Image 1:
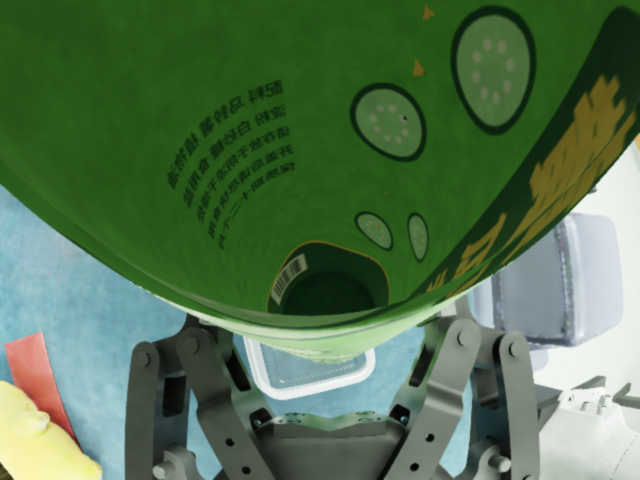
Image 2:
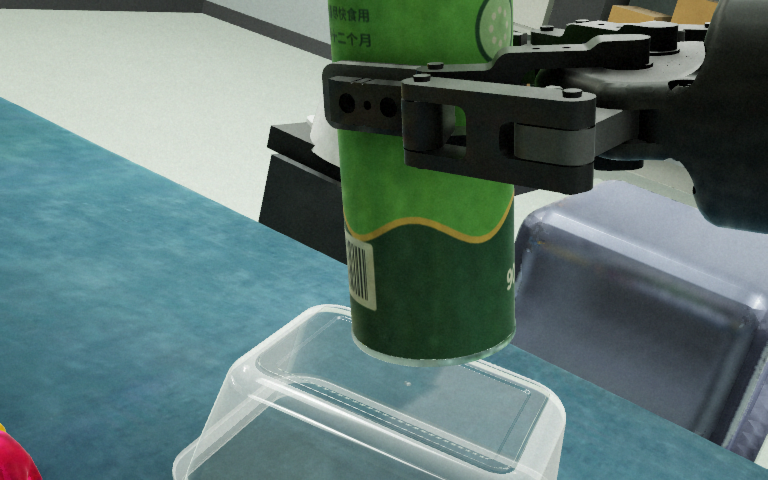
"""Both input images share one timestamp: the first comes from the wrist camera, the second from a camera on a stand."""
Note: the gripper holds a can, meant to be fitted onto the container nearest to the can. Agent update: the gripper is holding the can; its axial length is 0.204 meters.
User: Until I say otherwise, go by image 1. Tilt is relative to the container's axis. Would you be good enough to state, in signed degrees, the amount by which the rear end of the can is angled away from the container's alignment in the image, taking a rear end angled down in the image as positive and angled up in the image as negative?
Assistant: -14°

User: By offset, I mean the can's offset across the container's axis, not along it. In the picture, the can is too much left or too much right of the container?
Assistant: Too much right

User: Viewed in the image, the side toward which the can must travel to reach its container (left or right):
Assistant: Left

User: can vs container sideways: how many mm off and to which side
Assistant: 15.6 mm, right

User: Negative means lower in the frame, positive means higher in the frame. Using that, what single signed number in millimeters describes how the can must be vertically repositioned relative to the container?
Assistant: -2.4 mm

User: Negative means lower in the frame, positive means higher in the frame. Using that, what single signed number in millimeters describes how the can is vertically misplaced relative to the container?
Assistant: +2.4 mm

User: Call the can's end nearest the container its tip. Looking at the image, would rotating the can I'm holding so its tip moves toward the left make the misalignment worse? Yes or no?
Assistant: No

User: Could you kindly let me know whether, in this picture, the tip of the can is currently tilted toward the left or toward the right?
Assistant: The tip is tilted toward the right.

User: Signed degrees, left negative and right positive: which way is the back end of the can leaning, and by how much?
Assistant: -8°
